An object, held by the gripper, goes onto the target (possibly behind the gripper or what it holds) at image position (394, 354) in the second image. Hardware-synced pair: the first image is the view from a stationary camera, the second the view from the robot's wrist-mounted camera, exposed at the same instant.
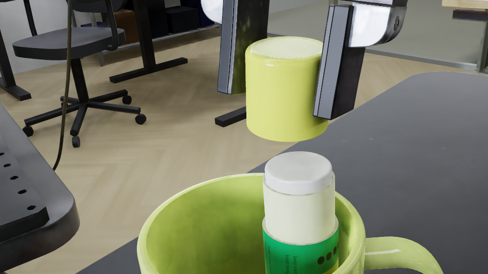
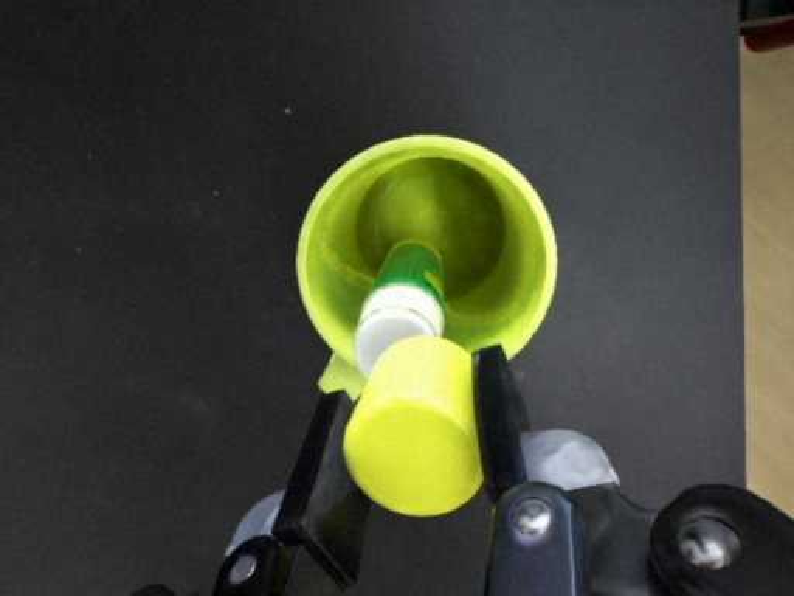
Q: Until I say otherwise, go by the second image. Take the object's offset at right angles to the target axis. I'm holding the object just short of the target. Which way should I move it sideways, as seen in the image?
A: Left.
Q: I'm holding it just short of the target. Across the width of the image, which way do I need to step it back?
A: To the left.
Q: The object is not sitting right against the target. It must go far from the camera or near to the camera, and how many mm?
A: Near to the camera, by 2.2 mm.
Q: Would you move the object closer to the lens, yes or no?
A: Yes
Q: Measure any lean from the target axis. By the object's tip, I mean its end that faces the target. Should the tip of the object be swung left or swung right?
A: It should be swung left.
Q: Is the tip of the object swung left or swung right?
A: It's swung right.
